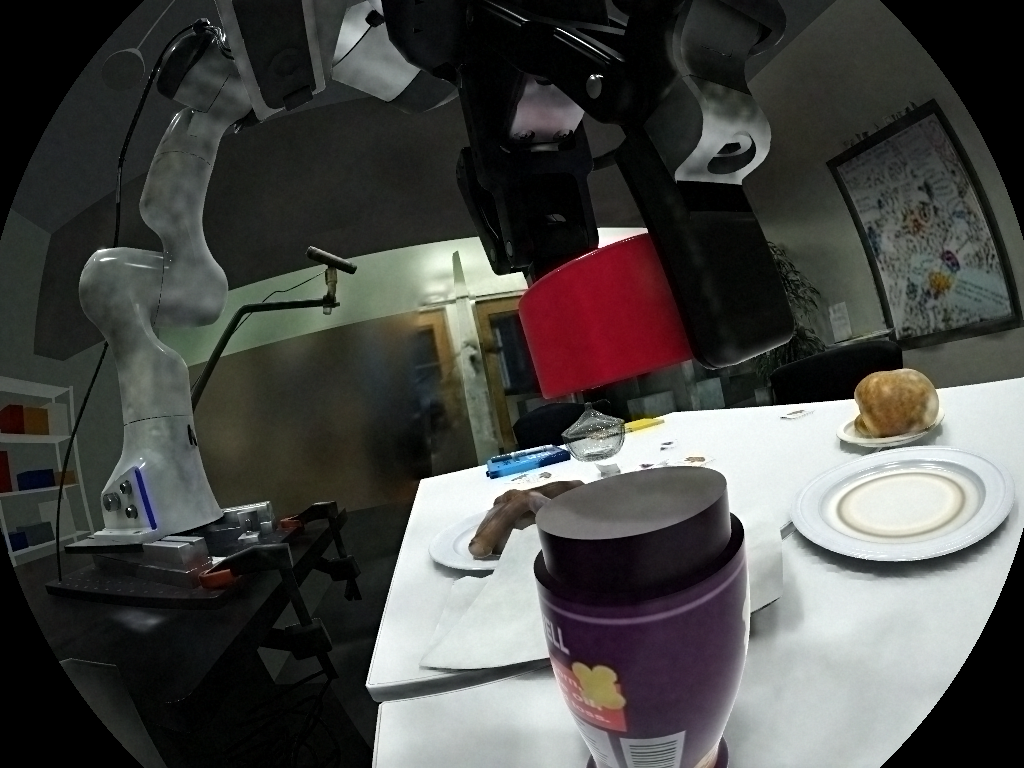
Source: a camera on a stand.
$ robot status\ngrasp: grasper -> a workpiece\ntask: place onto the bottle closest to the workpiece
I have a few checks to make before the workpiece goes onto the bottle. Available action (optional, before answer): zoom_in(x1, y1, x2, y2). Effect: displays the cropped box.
zoom_in(410, 120, 970, 680)
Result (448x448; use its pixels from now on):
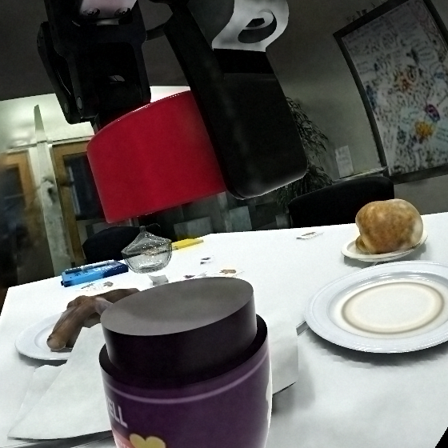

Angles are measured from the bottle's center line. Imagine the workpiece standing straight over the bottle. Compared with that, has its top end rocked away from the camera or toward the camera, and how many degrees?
Toward the camera, 2 degrees.

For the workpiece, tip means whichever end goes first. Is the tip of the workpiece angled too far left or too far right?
Too far right

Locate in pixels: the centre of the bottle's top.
(176,300)

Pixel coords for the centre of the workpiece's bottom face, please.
(197,196)

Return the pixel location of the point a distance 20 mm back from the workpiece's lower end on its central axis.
(174,125)

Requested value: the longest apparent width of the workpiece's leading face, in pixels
187 px

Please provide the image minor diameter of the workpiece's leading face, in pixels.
5 px

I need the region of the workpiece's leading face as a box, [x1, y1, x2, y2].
[107, 170, 287, 223]

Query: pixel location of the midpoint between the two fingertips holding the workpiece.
(202,209)

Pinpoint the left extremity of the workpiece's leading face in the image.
(109,222)

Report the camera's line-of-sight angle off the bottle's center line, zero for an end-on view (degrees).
72 deg

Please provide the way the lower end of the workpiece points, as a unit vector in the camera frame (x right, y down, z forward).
[0.27, 0.96, -0.04]

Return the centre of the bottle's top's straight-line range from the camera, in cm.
8.1 cm

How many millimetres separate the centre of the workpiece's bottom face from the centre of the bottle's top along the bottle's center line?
26.0 mm

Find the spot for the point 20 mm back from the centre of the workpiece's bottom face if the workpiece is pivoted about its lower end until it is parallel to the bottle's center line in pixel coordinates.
(177,124)

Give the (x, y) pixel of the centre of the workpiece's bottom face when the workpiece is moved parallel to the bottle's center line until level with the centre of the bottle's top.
(215,291)
